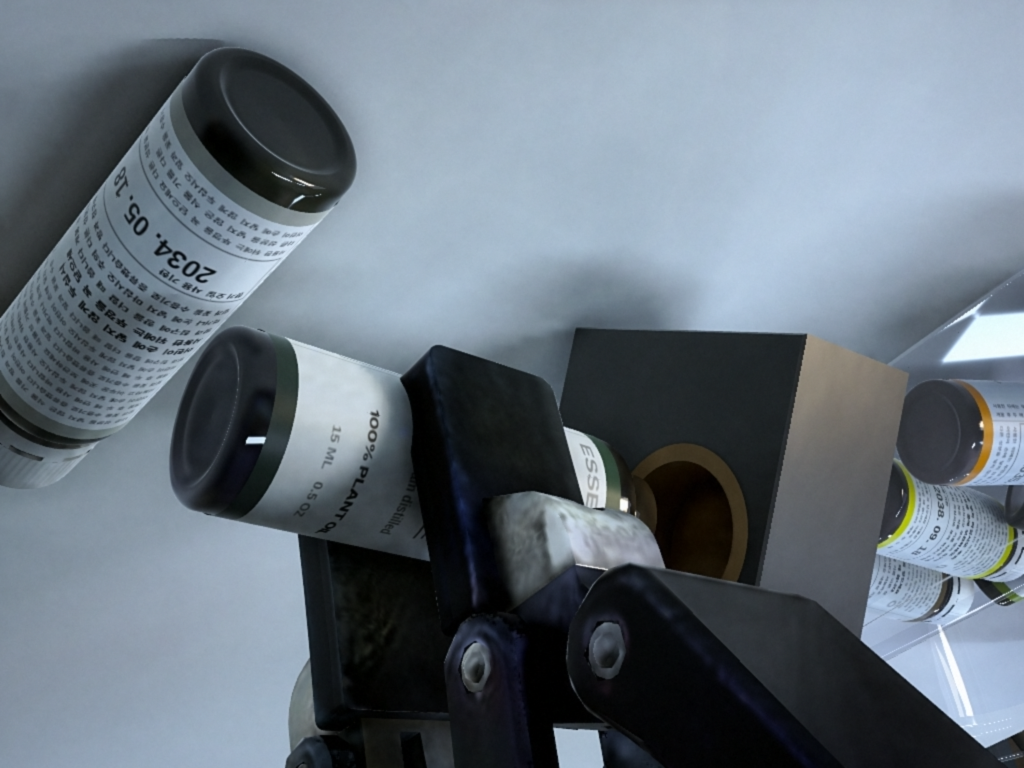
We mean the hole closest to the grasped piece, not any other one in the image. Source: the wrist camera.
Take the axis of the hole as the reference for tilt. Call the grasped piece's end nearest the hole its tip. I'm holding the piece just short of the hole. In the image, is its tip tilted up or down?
Down
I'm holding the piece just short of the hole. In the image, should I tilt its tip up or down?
Up
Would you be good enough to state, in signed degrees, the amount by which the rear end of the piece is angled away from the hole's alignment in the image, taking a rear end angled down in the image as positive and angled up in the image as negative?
-3°
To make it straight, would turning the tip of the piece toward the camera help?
No
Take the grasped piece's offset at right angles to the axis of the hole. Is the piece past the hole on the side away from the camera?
Yes
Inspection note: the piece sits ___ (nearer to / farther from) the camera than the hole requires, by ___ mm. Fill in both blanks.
Farther from, 4.3 mm
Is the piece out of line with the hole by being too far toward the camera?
No
